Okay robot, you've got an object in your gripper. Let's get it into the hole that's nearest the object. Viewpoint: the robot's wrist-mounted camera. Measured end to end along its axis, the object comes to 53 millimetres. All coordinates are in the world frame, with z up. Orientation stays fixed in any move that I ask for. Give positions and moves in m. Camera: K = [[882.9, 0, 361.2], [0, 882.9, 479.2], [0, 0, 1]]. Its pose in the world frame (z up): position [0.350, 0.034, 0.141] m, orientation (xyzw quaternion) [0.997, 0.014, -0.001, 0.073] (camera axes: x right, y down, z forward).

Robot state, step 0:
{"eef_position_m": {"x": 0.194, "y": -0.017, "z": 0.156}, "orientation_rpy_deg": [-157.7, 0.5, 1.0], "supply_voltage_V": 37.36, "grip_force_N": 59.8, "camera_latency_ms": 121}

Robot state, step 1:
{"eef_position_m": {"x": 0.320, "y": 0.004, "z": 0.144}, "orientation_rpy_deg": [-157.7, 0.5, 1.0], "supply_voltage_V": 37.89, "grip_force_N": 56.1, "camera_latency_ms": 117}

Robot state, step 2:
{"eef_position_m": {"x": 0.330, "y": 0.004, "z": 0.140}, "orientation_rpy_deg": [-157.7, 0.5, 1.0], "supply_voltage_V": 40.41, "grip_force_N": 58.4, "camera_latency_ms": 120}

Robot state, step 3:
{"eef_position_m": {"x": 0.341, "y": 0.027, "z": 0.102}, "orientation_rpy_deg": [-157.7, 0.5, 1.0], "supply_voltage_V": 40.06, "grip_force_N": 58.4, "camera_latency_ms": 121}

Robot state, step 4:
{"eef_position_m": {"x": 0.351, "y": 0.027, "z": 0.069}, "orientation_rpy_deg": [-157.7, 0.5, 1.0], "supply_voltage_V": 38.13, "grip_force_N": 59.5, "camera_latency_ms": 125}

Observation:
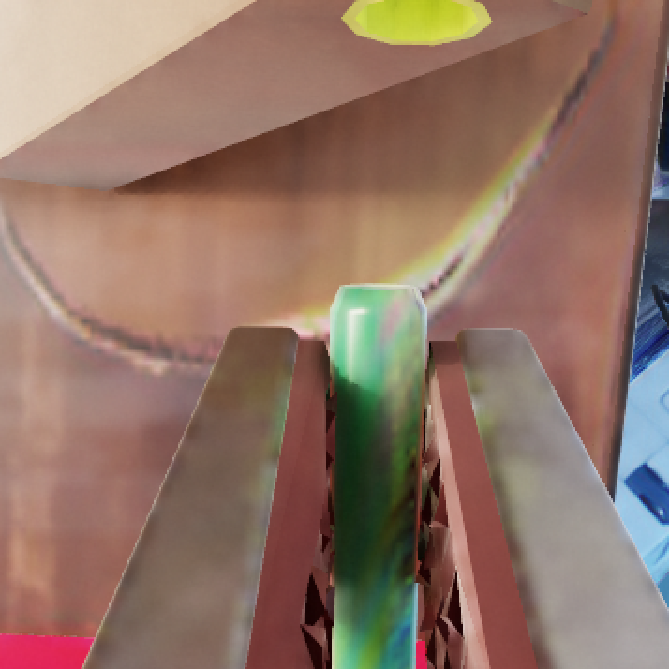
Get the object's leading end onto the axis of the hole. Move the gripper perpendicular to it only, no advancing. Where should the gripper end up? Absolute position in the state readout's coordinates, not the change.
{"x": 0.353, "y": 0.027, "z": 0.067}
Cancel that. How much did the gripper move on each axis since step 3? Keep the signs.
{"x": 0.010, "y": 0.000, "z": -0.033}
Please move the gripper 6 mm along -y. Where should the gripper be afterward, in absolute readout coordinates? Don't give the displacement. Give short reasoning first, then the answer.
Now at {"x": 0.351, "y": 0.027, "z": 0.069}
Move by {"x": 0.000, "y": -0.006, "z": 0.000}
x: 0.351 + 0.000 = 0.351
y: 0.027 - 0.006 = 0.021
z: 0.069 + 0.000 = 0.069
=> {"x": 0.351, "y": 0.021, "z": 0.069}
